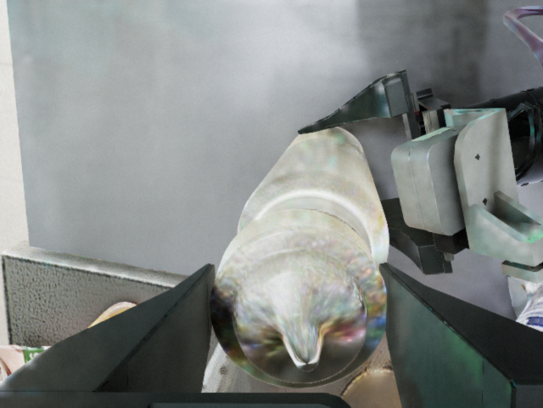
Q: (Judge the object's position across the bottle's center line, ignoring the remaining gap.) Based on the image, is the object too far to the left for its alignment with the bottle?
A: Yes

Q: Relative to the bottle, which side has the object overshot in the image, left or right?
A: Left

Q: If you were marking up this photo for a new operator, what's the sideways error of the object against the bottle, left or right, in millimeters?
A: Left, 2.3 mm

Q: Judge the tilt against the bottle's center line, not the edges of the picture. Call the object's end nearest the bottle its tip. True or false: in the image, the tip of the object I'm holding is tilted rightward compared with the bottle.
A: False

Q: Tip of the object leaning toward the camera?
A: No
